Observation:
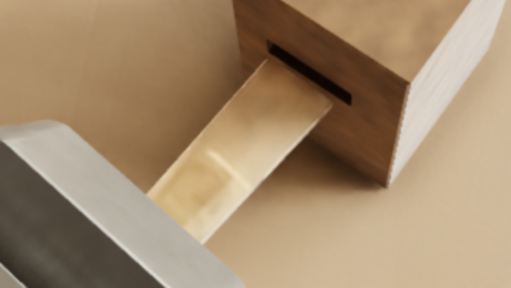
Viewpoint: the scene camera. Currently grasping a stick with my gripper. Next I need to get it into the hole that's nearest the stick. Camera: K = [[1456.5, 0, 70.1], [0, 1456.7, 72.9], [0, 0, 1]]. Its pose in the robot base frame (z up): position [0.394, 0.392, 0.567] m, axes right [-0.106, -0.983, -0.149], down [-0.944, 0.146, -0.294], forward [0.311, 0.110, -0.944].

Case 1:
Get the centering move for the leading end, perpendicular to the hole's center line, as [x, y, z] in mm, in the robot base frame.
[0.3, 0.3, -1.8]
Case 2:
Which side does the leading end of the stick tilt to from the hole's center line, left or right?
Right
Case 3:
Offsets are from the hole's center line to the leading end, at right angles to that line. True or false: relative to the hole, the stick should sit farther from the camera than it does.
True
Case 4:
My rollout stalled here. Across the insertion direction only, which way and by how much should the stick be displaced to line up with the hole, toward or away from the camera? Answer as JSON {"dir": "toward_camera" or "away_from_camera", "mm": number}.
{"dir": "away_from_camera", "mm": 1.9}
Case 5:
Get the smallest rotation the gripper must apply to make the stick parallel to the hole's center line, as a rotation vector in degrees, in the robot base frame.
[0, 0, 5]
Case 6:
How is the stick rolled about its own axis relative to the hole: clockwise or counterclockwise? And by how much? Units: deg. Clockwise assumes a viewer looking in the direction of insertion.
3.1° clockwise
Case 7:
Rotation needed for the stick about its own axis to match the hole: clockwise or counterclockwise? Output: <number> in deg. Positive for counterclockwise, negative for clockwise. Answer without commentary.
3.1
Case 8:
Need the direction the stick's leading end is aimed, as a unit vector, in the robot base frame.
[0.66, -0.75, 0.01]
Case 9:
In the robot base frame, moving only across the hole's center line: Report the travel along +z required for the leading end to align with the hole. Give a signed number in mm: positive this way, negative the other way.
-1.8
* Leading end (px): (303, 79)
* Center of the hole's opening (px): (308, 72)
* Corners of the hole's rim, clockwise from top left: (265, 38), (352, 94), (351, 106), (267, 51)
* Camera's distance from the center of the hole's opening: 30.9 cm
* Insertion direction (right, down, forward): [0.60, -0.78, 0.15]
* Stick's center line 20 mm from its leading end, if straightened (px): (247, 155)
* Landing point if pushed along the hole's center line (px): (310, 70)
